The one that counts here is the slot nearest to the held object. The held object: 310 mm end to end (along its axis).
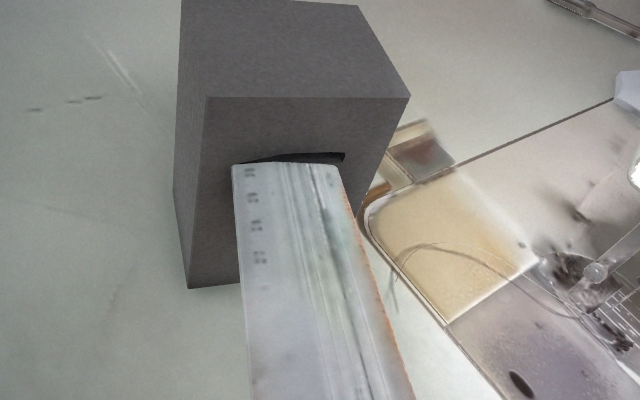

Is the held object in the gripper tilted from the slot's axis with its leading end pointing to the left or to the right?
right

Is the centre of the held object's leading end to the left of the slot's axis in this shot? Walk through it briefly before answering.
Leading end at (285, 165), slot at (293, 159)
Gap along the axis ≈ 3.5 mm
Pushed straight in, it lands at (282, 155)
Its miss has a component of 9.5 px to the left
Scale that way ≈ 3.62 px/mm
Offset = 9.5 / 3.62 = 2.6 mm
Answer: yes

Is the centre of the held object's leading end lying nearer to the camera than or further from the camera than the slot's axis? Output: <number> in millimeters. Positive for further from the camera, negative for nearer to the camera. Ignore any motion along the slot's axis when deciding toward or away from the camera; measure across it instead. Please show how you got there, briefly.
Leading end at (285, 165), slot at (293, 159)
Gap along the axis ≈ 3.5 mm
Pushed straight in, it lands at (282, 155)
Its miss has a component of 6.7 px nearer to the camera
Scale that way ≈ 2.41 px/mm
Offset = 6.7 / 2.41 = 2.8 mm
Answer: -2.8

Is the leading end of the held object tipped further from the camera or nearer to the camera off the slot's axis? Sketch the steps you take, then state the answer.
If it were straight, the held object would be seen about 49° from end-on
It's seen about 37° from end-on
Its rear end leans 49 - 37 = 12° nearer to the camera, so its leading end points further from the camera
Answer: further

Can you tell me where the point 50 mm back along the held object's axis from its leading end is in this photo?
(317, 313)

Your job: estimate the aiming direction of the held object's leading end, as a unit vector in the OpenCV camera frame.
[-0.18, -0.64, 0.74]

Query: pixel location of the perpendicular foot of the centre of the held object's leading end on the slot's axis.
(296, 168)
